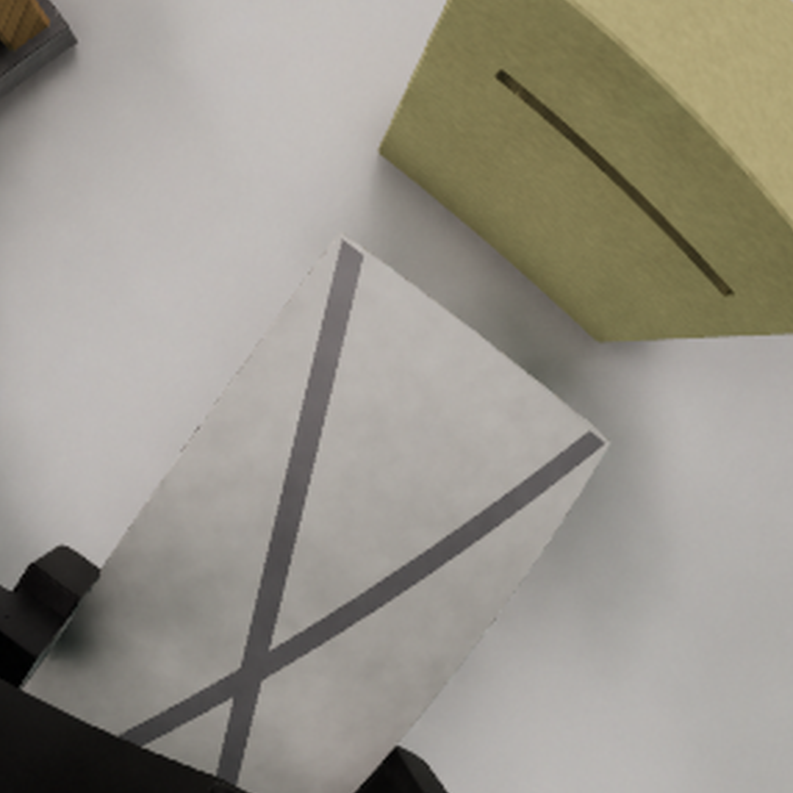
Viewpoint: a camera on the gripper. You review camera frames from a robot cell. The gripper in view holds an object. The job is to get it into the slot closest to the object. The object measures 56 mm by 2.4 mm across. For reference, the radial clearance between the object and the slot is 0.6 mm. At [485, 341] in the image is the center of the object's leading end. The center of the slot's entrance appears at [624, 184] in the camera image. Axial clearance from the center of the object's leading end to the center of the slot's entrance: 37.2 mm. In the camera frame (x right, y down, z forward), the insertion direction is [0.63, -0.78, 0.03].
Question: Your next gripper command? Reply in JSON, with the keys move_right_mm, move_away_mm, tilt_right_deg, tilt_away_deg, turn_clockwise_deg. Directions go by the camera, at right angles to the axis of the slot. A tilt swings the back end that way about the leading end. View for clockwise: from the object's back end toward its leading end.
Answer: {"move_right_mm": 3.3, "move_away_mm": 0.0, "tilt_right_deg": -4, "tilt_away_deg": 3, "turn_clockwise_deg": -1}
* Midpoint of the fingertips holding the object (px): [221, 709]
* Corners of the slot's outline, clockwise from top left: [500, 67], [735, 294], [723, 296], [493, 76]
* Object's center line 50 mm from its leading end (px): [298, 608]
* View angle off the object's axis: 75 degrees
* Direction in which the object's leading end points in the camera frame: [0.58, -0.81, 0.08]
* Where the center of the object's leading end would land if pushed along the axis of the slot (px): [608, 173]
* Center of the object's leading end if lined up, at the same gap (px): [502, 354]
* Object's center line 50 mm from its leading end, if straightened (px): [283, 591]
